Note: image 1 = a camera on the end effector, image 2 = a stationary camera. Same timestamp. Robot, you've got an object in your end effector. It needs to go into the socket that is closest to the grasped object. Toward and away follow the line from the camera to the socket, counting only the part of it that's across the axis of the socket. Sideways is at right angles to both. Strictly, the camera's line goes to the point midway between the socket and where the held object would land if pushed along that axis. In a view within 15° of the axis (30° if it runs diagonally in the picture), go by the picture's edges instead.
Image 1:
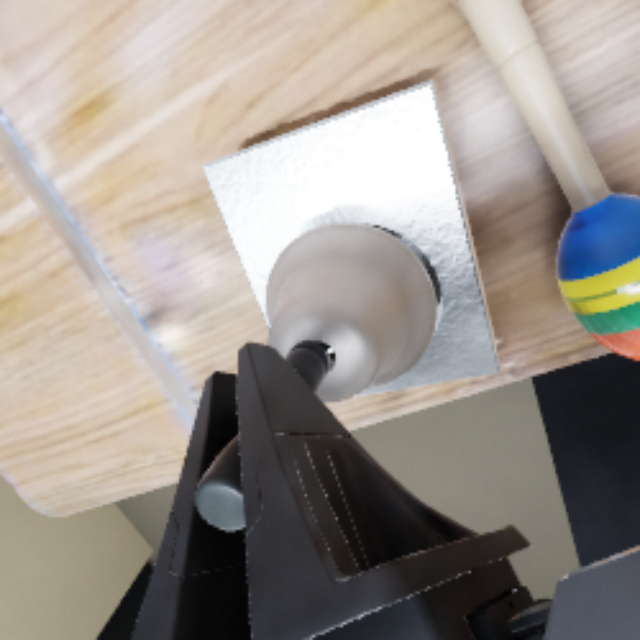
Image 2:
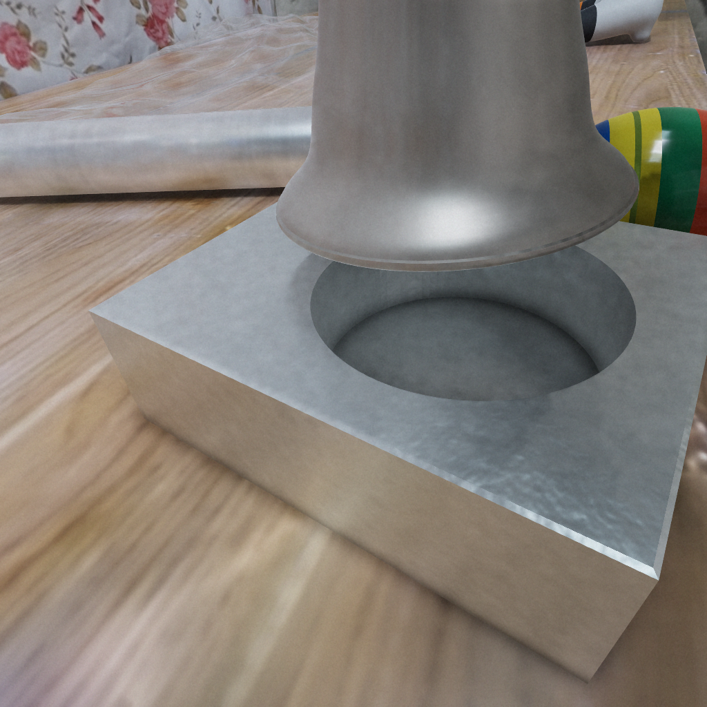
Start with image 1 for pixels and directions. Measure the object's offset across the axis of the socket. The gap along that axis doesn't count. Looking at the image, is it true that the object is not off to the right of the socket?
Yes

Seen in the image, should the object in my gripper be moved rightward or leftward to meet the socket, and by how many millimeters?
Rightward, 3.8 mm

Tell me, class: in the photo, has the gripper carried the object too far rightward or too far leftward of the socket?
It has carried it too far leftward.

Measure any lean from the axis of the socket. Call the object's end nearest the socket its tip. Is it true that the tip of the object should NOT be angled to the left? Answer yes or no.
no

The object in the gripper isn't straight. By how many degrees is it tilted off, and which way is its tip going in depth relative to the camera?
3°, tip away from the camera

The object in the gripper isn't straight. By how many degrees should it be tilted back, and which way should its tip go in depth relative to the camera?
3°, tip toward the camera

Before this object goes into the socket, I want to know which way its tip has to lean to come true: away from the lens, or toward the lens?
Toward the lens

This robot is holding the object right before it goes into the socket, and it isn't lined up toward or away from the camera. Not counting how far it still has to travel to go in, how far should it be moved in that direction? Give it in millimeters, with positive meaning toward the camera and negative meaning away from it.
-5.4 mm

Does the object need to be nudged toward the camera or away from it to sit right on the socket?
Away from it

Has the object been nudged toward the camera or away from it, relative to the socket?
Toward it
